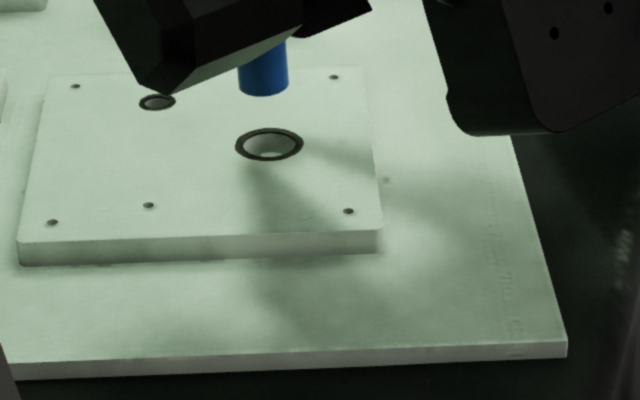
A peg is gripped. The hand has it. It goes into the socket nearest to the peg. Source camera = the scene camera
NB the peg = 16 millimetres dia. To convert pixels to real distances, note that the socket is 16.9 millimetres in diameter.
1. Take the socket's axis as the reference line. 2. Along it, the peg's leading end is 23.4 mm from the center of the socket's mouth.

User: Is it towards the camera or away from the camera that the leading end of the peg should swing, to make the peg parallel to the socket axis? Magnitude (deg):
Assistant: away, 0.9°
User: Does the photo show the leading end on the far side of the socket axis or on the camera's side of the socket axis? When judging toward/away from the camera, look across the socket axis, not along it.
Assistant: camera's side
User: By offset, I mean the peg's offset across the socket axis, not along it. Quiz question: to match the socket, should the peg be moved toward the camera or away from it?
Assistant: Away from it
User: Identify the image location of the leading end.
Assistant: [264, 86]
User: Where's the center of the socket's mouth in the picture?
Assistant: [269, 144]
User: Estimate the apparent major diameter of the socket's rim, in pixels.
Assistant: 53 px
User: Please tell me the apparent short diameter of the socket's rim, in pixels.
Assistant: 26 px
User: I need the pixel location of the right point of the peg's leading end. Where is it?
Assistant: [289, 84]
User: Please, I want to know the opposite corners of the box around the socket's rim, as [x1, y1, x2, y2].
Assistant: [243, 131, 295, 156]
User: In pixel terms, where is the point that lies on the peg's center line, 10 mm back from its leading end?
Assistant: [261, 57]
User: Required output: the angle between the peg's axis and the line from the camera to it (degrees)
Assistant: 63.7°
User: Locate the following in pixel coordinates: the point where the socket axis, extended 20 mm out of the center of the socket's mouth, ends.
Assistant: [267, 89]
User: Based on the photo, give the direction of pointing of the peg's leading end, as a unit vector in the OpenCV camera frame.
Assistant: [0.06, 0.86, 0.50]
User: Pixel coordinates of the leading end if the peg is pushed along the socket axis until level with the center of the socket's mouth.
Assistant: [266, 150]
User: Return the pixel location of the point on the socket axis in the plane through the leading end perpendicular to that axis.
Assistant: [267, 79]
